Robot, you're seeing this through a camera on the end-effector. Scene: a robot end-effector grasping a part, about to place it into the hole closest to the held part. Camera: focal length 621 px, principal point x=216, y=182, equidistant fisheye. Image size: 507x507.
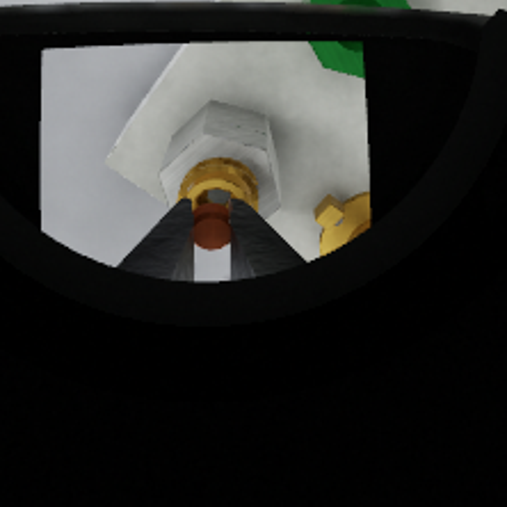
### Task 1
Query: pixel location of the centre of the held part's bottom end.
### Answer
x=211, y=219
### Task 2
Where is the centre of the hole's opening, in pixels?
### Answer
x=216, y=210
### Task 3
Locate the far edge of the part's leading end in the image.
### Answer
x=208, y=237
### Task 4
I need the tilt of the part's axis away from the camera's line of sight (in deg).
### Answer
33
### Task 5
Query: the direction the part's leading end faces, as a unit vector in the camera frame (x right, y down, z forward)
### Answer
[-0.02, -0.50, 0.87]
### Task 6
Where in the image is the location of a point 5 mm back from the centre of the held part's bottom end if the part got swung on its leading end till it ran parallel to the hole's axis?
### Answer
x=209, y=228
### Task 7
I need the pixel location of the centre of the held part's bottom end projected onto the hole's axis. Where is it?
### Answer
x=213, y=232
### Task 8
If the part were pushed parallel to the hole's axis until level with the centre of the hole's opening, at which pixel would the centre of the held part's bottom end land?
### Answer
x=214, y=198
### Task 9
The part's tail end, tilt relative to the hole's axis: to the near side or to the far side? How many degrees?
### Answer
4° to the far side
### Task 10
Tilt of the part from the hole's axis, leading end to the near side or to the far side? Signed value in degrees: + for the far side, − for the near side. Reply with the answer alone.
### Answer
-4
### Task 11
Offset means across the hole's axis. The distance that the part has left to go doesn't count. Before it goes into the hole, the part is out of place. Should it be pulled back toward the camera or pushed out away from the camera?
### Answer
Pushed out
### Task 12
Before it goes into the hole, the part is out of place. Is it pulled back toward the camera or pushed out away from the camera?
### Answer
Pulled back
